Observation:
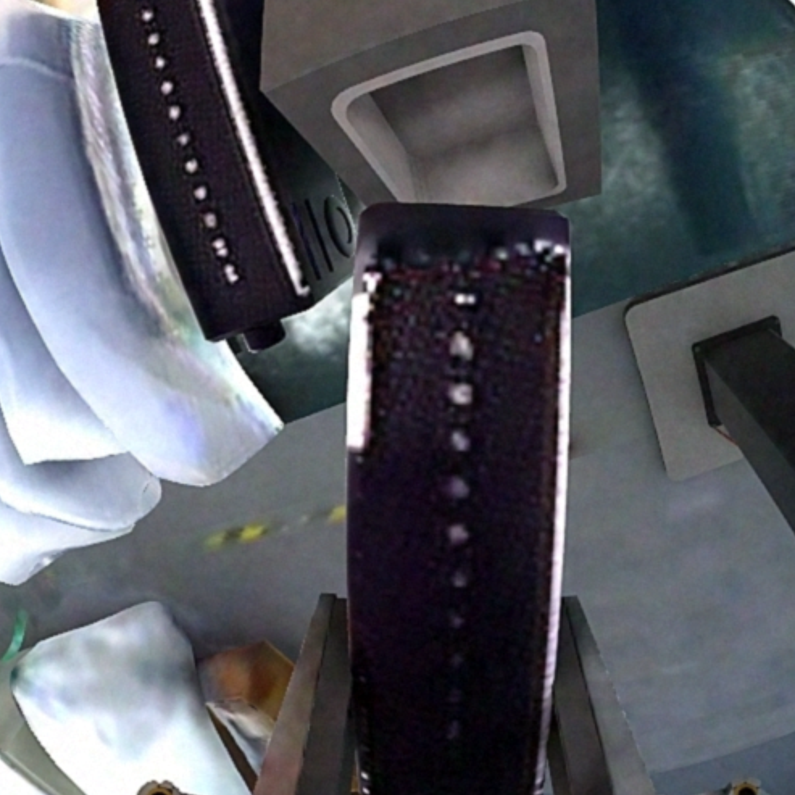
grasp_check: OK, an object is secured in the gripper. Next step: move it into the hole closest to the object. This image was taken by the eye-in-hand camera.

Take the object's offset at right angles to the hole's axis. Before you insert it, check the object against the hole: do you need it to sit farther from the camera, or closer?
Closer
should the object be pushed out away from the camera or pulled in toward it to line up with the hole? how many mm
pulled in toward the camera, 8 mm
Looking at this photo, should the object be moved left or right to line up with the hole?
It should be moved right.
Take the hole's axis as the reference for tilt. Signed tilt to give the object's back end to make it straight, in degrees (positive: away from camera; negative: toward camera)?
-8°
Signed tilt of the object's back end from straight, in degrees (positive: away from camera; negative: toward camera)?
+8°
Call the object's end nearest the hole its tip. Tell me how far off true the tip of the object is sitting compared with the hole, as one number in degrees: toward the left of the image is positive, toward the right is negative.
-14°
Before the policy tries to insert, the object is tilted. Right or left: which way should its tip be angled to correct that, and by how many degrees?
Left, 14 degrees
